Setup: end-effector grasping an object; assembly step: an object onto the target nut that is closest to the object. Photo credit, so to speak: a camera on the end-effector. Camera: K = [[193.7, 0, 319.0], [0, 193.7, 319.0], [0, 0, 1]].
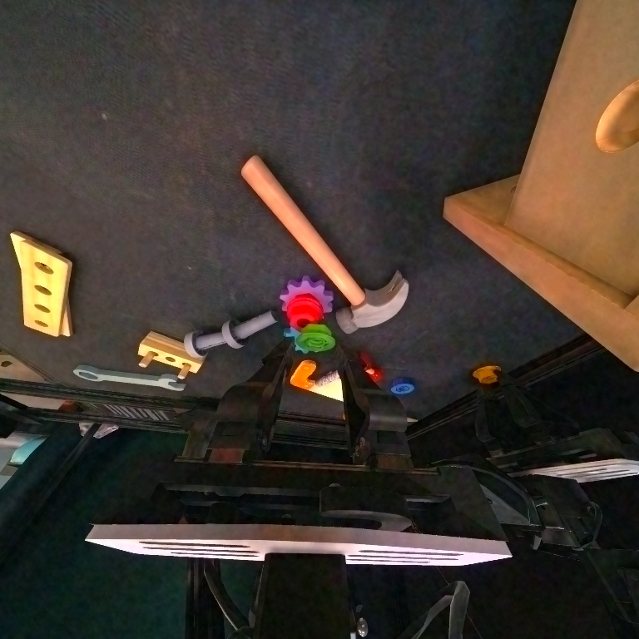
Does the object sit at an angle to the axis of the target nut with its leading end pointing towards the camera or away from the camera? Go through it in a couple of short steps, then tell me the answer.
If it were straight, the object would be seen about 49° from end-on
It's seen about 60° from end-on
Its back end leans 60 - 49 = 11° away from the camera, so its leading end points towards the camera
Answer: Towards
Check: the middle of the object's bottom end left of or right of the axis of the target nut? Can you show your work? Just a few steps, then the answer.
Leading end at (316, 331), target nut at (303, 323)
Gap along the axis ≈ 4.1 mm
Pushed straight on, it lands at (316, 327)
Its miss has a component of 13.1 px right
Scale that way ≈ 1.09 px/mm
Offset = 13.1 / 1.09 = 12.0 mm
Answer: Right
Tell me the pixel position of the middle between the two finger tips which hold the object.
(315, 340)
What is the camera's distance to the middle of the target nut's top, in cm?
17.6 cm
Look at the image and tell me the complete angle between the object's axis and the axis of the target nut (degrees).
11°
